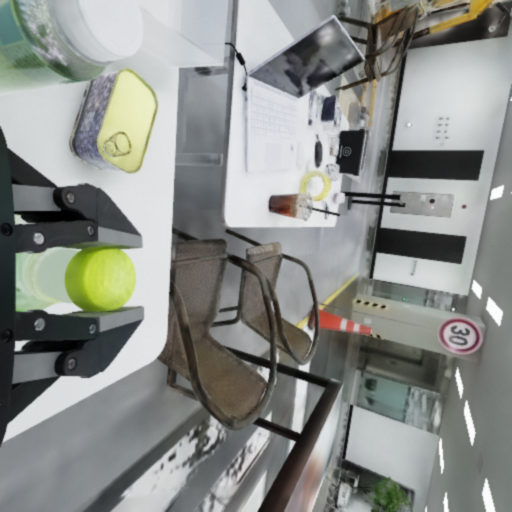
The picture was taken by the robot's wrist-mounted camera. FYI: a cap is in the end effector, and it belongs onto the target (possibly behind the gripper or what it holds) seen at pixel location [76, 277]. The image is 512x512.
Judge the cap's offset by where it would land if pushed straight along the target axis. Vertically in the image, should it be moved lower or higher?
Lower
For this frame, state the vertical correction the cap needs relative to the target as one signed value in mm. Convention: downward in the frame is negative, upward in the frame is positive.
-1.6 mm
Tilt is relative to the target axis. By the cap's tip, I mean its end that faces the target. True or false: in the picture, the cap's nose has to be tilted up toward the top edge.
True
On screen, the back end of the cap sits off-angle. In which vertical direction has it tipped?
Up
